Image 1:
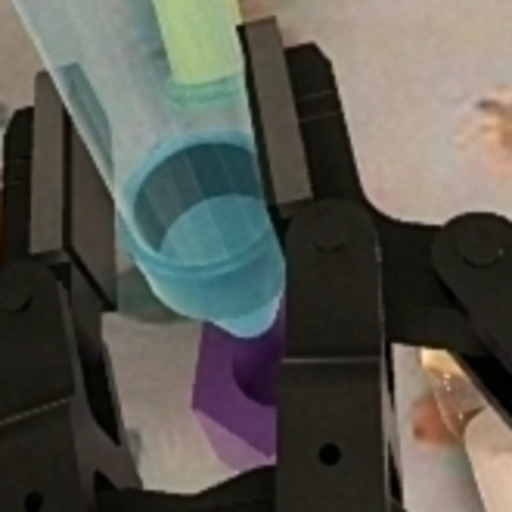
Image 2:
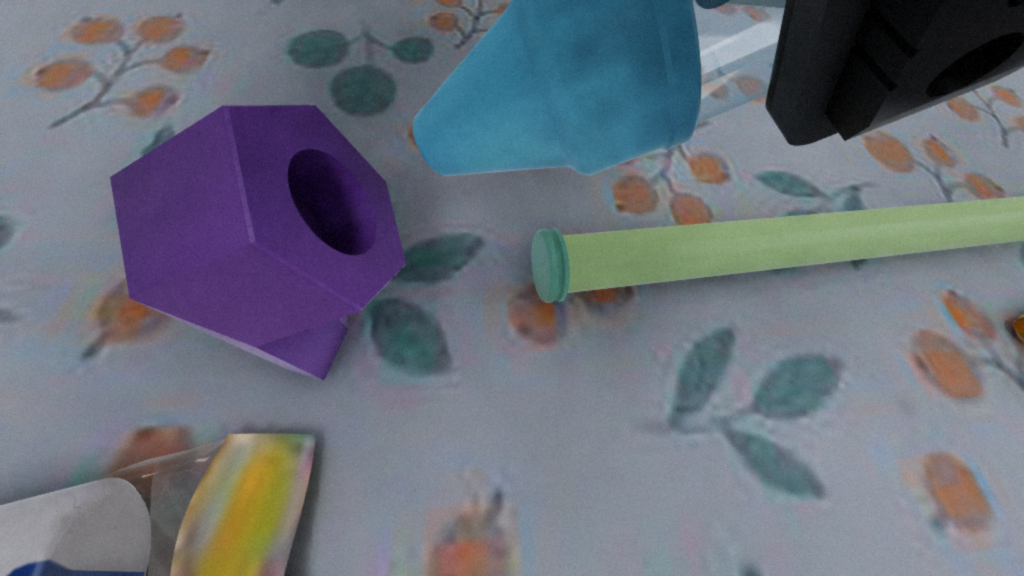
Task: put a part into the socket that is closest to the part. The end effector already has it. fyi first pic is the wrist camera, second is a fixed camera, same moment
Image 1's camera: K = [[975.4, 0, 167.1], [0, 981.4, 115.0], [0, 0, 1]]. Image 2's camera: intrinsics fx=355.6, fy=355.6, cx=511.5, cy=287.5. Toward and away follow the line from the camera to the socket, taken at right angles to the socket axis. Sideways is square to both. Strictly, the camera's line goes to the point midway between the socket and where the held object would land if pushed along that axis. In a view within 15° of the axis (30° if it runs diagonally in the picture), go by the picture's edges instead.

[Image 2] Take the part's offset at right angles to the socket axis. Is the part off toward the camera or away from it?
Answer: away

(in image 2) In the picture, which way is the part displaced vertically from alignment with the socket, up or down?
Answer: Up

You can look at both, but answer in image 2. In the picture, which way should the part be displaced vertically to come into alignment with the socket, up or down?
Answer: Down
